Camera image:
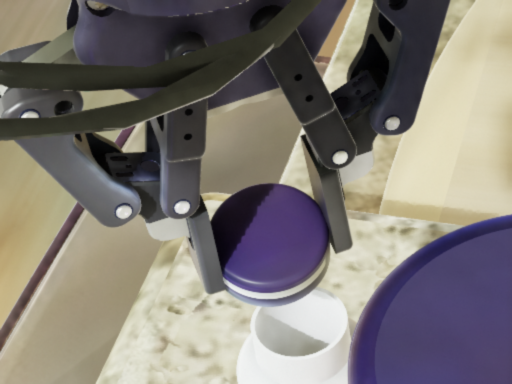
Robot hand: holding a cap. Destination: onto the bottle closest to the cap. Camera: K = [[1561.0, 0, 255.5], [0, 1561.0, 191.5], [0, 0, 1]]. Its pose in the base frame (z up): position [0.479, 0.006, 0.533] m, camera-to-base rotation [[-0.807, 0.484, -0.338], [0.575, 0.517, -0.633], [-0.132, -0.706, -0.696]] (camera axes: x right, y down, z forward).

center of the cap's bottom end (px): (270, 254)
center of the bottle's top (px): (298, 321)
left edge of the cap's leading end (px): (211, 264)
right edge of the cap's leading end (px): (329, 245)
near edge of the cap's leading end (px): (279, 307)
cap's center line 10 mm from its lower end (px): (268, 239)
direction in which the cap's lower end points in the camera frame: [0.08, 0.53, 0.84]
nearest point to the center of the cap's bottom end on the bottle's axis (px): (287, 257)
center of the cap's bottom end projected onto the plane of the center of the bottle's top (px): (282, 318)
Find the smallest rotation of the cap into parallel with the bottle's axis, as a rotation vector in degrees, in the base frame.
[12, -5, 0]
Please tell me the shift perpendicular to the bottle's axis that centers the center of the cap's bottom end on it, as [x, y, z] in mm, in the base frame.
[-3.4, 4.9, 0.0]
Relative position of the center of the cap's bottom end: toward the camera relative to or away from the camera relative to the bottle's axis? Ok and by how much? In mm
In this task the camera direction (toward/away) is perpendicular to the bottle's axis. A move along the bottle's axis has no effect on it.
away, 3 mm
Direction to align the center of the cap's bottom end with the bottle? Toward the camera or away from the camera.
toward
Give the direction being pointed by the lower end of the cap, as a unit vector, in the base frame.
[-0.09, -0.22, -0.97]
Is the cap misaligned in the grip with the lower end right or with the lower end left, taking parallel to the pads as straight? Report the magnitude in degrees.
0 degrees
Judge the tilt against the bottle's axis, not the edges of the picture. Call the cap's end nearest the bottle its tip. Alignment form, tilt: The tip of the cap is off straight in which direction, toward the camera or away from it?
The tip is off straight by 14° away from the camera.
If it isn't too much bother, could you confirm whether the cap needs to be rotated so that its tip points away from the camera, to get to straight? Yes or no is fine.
No
